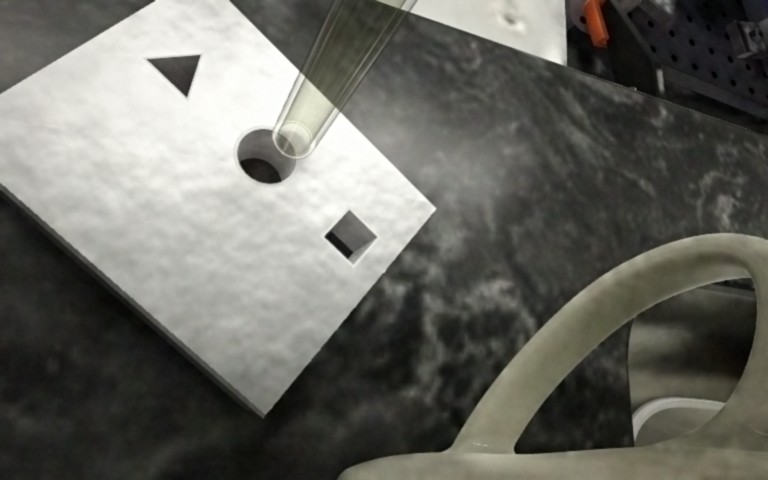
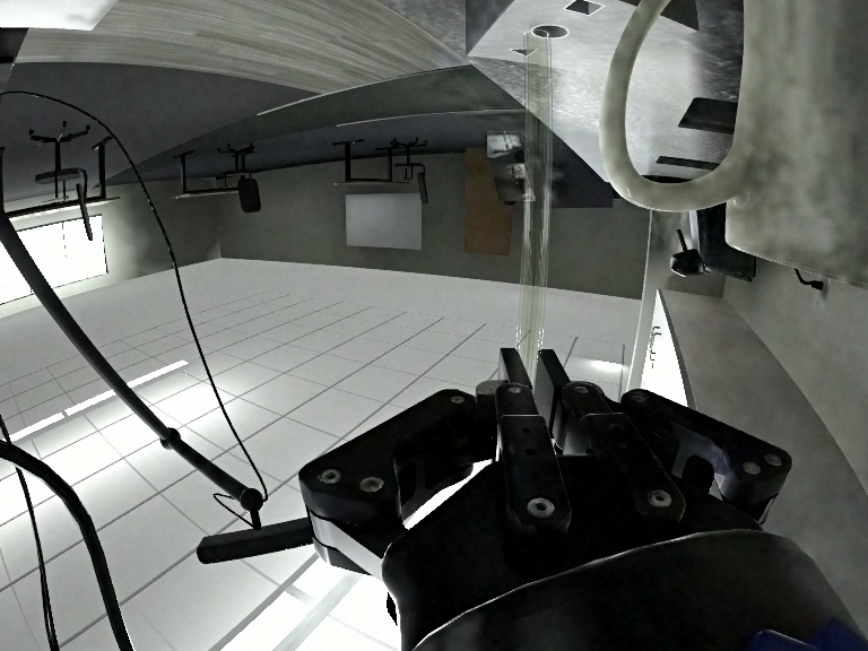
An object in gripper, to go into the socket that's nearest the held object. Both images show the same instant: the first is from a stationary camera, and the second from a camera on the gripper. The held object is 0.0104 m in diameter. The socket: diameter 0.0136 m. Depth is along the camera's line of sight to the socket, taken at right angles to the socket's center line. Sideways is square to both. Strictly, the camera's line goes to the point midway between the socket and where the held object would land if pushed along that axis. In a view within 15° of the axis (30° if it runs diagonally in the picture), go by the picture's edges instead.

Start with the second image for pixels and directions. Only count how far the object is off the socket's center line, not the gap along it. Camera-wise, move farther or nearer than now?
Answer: Farther
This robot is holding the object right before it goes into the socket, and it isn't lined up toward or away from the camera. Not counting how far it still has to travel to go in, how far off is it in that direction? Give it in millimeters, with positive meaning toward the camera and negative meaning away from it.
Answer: +4.2 mm
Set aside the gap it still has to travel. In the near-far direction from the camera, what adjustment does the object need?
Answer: Move it farther from the camera.
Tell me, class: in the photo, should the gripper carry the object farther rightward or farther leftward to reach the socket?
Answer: It should carry it farther rightward.
